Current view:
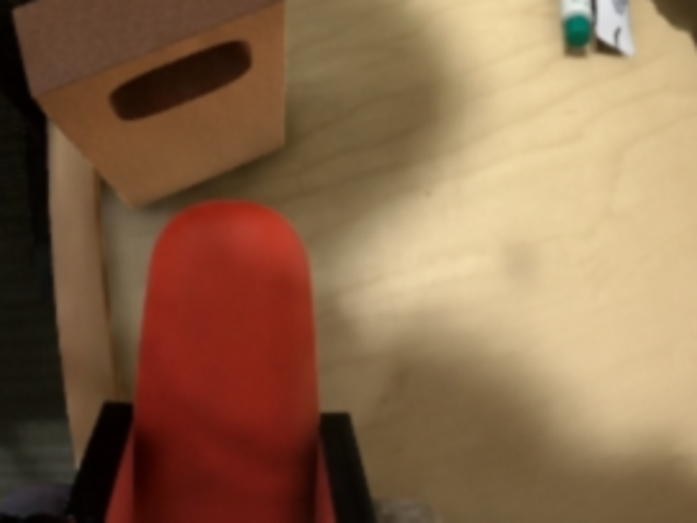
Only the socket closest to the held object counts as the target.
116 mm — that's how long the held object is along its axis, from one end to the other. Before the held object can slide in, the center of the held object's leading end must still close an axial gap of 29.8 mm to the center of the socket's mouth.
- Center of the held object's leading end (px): [232, 201]
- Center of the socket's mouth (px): [182, 82]
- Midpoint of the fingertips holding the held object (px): [227, 439]
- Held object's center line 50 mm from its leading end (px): [226, 423]
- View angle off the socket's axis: 62°
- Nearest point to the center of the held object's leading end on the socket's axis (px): [232, 195]
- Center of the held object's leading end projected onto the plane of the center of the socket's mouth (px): [184, 91]
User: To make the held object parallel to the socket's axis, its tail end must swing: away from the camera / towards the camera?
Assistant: Towards
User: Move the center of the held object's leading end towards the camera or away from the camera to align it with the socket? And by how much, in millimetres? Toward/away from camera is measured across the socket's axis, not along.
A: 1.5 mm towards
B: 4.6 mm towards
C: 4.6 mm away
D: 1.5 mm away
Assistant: B
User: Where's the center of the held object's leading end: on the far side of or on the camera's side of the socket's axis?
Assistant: Far side
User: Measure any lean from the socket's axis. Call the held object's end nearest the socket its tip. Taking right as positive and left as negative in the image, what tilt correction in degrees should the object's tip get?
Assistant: -26°
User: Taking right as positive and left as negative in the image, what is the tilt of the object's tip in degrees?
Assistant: 26°
